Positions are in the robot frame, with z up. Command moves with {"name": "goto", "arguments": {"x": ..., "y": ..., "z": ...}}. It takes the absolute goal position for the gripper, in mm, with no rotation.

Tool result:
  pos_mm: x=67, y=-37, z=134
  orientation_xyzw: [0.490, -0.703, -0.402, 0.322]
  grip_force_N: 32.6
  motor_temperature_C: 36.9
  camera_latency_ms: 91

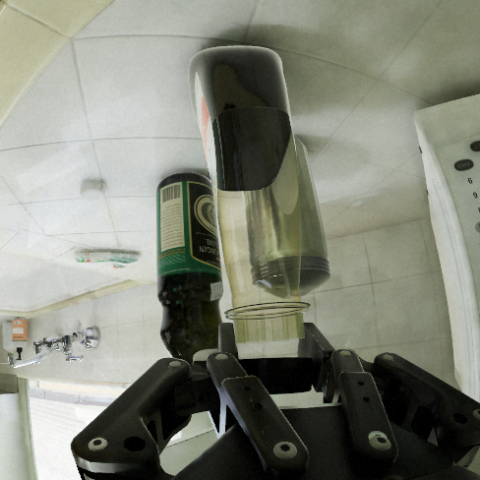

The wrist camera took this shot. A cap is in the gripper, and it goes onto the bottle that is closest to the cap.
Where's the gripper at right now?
x=67, y=-37, z=134
